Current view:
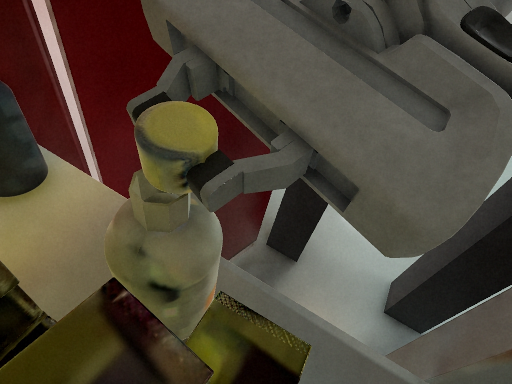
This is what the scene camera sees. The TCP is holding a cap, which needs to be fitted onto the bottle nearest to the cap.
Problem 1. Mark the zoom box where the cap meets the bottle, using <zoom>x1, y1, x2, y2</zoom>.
<zoom>80, 70, 250, 240</zoom>
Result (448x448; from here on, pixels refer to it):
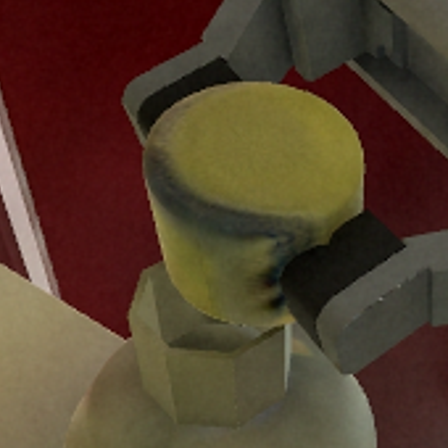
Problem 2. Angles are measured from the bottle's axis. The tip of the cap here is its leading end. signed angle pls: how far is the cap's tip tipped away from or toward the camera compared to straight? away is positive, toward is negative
+7.1°
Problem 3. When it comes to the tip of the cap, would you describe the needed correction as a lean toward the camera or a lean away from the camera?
Toward
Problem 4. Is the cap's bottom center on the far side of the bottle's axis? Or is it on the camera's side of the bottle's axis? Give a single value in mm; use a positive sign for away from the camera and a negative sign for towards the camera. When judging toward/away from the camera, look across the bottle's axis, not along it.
5.5
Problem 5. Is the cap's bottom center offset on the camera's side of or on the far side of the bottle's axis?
far side
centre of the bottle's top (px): [213, 298]
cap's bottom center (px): [264, 251]
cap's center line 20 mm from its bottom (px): [257, 173]
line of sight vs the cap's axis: 38.5°
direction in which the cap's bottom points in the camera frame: [-0.15, 0.55, 0.82]
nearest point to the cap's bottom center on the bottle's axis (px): [211, 275]
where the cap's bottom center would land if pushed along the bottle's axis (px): [265, 274]
